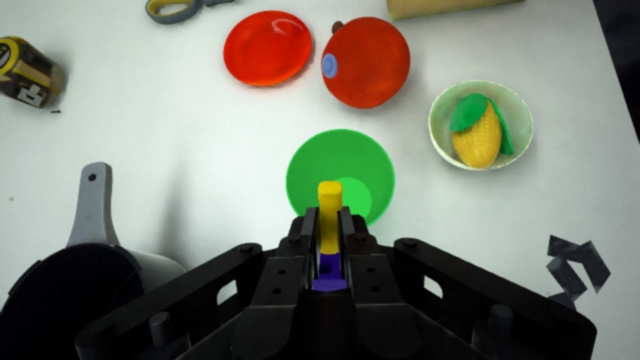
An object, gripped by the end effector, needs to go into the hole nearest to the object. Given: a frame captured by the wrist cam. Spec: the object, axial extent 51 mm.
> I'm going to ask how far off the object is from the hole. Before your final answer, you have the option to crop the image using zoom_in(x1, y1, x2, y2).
zoom_in(270, 180, 410, 320)
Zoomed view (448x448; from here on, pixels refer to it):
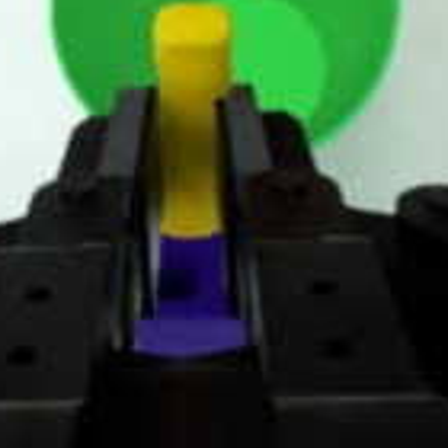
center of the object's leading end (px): (189, 220)
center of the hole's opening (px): (168, 277)
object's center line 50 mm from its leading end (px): (191, 27)
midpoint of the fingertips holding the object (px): (187, 155)
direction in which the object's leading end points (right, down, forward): [0.01, 0.75, 0.66]
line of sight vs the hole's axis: 31.3 deg
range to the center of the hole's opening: 20.4 cm
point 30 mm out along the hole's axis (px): (168, 191)
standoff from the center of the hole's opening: 23.5 mm
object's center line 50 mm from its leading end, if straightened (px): (194, 32)
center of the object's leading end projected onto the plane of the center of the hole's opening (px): (187, 285)
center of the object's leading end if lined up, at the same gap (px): (168, 211)
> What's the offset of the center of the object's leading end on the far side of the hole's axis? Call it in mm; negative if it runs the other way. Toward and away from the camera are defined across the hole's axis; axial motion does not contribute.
-1.9
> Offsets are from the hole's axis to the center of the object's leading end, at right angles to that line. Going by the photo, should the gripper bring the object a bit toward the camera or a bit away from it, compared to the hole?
A bit away from the camera, 1.9 mm.
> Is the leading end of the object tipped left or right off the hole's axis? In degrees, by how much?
right, 0.4 deg
